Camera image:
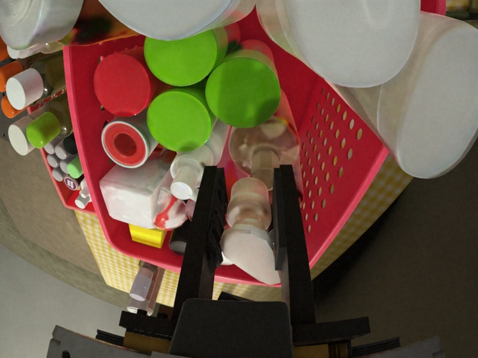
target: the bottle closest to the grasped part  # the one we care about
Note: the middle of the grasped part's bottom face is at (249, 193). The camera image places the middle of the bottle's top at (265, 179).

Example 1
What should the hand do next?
Tilt the grasped part's back end 7.6° to the far side, pivoting on its leading end. Move the grasped part 9.5 mm right and 5.5 mm to the near side. Then guide it straight on.
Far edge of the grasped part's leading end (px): (249, 207)
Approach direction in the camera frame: [0.10, -0.62, 0.78]
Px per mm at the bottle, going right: 1.5
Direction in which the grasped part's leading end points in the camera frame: [0.08, -0.51, 0.86]
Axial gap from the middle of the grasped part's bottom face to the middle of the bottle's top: 7.7 mm
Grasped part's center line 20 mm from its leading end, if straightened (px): (247, 216)
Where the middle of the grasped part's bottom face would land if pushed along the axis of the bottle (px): (250, 185)
